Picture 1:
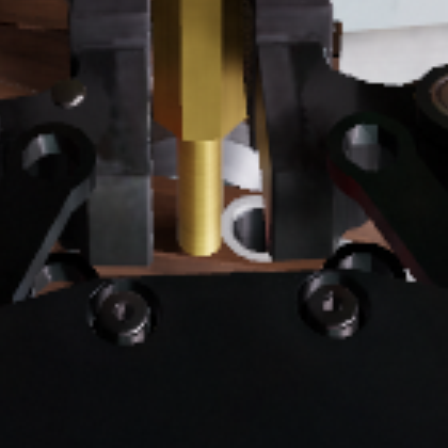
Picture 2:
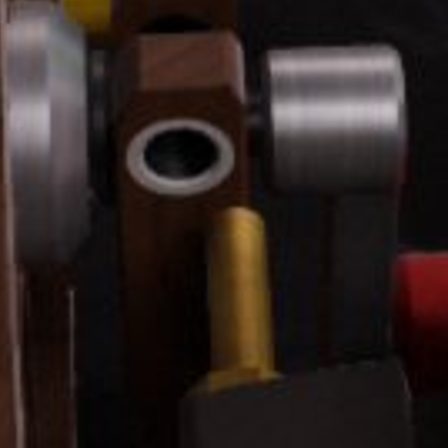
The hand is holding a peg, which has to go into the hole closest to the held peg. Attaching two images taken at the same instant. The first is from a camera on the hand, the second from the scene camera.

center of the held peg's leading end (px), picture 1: [200, 243]
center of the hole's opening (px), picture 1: [259, 228]
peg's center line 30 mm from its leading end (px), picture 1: [199, 32]
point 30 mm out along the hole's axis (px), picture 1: [266, 20]
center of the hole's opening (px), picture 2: [180, 156]
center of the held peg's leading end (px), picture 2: [234, 219]
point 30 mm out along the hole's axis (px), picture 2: [191, 437]
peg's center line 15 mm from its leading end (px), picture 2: [242, 356]
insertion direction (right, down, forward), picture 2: [0.08, -0.73, 0.68]
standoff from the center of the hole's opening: 2 mm
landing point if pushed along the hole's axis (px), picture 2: [233, 206]
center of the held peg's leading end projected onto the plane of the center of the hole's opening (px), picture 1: [199, 253]
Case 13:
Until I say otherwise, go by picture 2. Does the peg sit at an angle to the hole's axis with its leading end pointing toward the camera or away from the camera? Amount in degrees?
toward, 0.8 deg
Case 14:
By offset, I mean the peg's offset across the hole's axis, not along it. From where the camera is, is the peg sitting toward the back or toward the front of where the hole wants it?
back
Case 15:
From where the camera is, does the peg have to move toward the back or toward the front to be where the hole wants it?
front
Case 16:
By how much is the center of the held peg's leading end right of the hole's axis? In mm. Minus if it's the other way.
4
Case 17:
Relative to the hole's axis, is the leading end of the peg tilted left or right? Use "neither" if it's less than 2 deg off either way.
neither
